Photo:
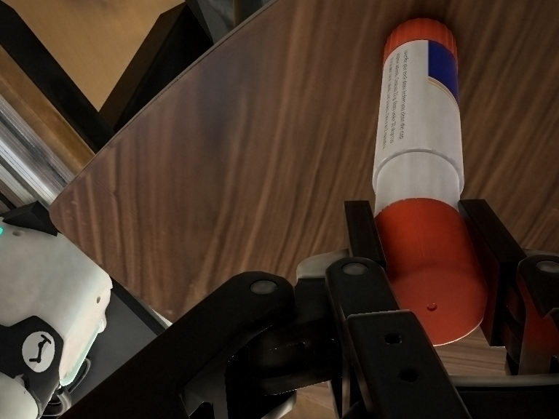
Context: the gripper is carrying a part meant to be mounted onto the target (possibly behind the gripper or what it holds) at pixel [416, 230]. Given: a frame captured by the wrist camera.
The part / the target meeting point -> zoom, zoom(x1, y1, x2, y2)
zoom(310, 170, 510, 370)
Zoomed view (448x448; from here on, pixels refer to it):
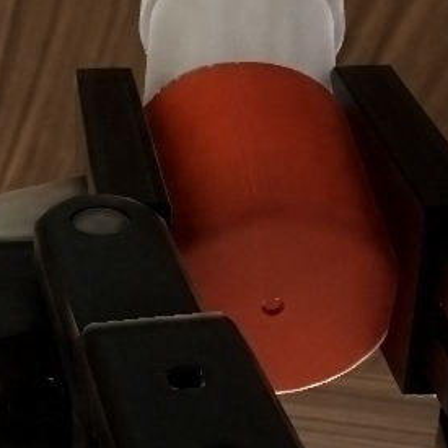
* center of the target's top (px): (238, 134)
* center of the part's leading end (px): (236, 155)
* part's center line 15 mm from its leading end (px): (256, 238)
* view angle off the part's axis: 38°
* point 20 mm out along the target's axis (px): (236, 262)
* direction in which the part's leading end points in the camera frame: [0.04, -0.56, 0.83]
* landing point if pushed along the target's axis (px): (236, 132)

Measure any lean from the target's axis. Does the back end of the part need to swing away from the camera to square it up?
Yes

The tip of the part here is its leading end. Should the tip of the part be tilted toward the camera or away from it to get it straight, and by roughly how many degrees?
Toward the camera, 8°

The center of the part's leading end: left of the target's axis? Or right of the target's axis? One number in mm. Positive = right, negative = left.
0

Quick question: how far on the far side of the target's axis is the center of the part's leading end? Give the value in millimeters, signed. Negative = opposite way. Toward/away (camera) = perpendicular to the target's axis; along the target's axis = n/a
0

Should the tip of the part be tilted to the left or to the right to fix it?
The tip should be tilted to the right.
